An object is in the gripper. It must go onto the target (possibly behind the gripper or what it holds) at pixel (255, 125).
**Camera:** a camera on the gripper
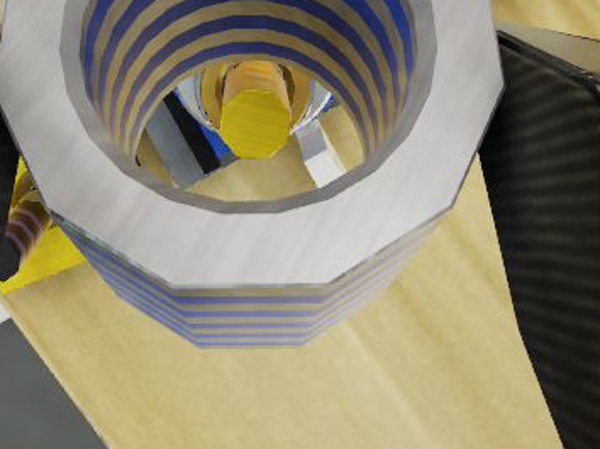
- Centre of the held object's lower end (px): x=249, y=168
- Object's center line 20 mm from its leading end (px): x=249, y=117
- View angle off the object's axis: 17°
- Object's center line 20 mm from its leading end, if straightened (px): x=248, y=218
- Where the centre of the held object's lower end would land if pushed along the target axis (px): x=249, y=136

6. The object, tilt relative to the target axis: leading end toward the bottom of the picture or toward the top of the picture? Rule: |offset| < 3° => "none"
Down

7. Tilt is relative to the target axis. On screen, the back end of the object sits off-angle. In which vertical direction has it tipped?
Up

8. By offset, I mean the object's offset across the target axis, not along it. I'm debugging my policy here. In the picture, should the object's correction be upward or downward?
Upward
